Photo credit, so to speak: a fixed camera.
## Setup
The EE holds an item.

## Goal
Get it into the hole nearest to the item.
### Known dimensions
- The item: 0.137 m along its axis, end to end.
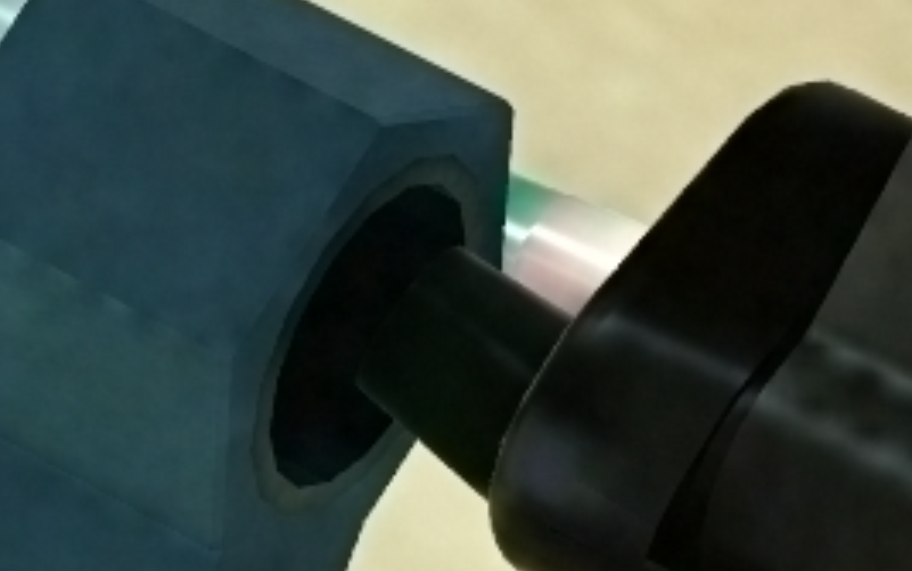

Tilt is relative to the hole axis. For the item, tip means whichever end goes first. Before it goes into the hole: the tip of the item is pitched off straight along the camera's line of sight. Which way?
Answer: Toward the lens
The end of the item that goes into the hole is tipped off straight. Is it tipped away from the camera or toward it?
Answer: toward
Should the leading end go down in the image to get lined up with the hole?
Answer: Yes
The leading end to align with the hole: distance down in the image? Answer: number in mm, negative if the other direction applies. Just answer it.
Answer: 1.8
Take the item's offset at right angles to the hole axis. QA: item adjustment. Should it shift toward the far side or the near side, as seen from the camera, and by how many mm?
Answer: Far side, 1.0 mm
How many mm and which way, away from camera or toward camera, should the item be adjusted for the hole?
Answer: 1.0 mm away from the camera.
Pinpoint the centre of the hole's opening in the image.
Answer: (368, 336)
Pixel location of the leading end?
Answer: (406, 315)
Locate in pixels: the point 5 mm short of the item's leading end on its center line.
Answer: (482, 372)
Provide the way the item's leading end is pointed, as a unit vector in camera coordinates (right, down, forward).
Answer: [-0.77, -0.60, 0.22]
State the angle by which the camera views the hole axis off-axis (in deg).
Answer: 66°
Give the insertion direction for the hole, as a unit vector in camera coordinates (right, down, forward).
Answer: [-0.79, -0.45, 0.41]
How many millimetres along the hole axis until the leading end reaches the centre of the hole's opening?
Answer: 1.8 mm
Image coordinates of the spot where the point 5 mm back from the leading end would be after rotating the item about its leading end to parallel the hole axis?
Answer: (485, 356)
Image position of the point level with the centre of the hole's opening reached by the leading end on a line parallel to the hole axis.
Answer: (378, 300)
